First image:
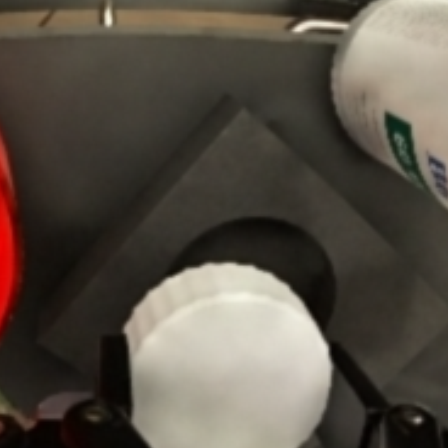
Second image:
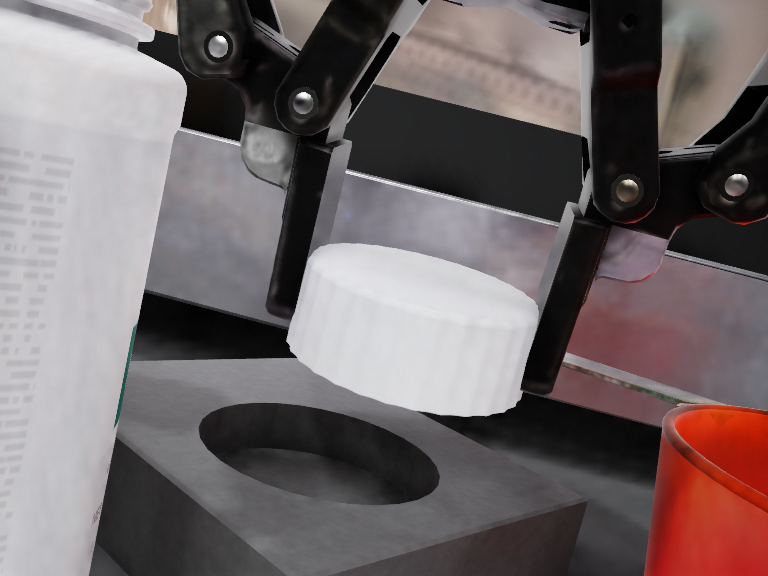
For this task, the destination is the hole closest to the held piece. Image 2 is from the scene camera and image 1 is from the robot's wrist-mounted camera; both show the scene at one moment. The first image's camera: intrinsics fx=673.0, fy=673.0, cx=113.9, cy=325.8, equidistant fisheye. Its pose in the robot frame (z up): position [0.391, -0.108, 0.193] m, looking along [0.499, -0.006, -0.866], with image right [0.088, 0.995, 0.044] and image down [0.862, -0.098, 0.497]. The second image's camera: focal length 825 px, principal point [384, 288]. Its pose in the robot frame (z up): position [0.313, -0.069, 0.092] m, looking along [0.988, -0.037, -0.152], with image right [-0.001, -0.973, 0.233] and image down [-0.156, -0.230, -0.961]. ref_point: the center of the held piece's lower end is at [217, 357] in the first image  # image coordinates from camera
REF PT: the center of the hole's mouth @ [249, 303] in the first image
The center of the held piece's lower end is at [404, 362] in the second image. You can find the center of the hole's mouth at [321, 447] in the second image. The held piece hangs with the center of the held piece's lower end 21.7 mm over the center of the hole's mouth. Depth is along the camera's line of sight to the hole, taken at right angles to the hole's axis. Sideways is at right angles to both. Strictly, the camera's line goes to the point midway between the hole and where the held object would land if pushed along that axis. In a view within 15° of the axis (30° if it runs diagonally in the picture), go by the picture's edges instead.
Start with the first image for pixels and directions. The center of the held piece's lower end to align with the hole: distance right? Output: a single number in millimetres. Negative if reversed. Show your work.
Leading end at [217, 357], hole at [249, 303]
Gap along the axis ≈ 21.7 mm
Pushed straight in, it lands at [204, 316]
Its miss has a component of 46.8 px left
Scale that way ≈ 3.51 px/mm
Offset = 46.8 / 3.51 = 13.3 mm
Answer: 13.3
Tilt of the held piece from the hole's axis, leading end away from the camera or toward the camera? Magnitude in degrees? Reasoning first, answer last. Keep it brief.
Leading end at [217, 357]
10 mm back along its center line: [224, 376]
If it were straight, that would be at [224, 379]
The difference has a component of 3.0 px toward the camera
At about 3.31 px/mm, that's 3.0 / 3.31 = 0.9 mm
Its tail end leans asin(0.9 / 10) = 5° that way, so its leading end points away from the camera
Answer: away, 5°
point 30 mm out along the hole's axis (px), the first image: [275, 360]
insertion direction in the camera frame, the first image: [-0.04, -0.50, 0.87]
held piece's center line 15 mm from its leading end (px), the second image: [421, 297]
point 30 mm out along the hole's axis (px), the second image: [352, 314]
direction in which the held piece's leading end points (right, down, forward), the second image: [-0.24, 0.94, 0.24]
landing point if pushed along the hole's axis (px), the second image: [380, 456]
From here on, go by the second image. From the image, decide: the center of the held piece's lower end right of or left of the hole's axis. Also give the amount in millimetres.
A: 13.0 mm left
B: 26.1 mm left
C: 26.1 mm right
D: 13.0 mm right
D
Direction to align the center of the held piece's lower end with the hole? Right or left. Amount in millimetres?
left, 13.0 mm
